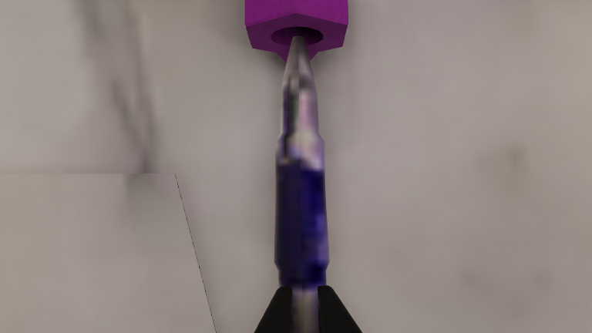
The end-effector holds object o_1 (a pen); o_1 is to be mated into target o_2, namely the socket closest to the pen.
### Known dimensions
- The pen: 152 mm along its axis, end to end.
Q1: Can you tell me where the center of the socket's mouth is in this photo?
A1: [296, 37]
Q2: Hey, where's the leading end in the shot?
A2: [298, 37]
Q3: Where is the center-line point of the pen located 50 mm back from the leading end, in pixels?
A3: [302, 241]
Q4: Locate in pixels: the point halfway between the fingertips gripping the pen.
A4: [304, 306]
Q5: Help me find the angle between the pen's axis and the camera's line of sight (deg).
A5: 69°
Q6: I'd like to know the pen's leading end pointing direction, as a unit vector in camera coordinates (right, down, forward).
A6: [-0.02, -1.00, 0.08]
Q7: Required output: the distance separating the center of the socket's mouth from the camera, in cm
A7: 11.8 cm
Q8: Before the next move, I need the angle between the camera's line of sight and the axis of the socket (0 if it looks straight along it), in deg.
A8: 68°
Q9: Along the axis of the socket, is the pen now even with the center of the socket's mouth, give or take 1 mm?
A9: Yes
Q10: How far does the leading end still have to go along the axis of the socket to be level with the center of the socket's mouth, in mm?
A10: 0.7 mm
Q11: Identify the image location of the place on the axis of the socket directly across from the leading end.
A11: [296, 40]
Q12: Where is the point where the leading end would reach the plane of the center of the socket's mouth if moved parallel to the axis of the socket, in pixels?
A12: [298, 34]
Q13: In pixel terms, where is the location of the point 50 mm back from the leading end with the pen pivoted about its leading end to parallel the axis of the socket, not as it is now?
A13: [300, 241]
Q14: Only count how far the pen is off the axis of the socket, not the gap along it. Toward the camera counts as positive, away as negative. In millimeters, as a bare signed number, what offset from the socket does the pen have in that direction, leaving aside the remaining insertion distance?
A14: 1.7
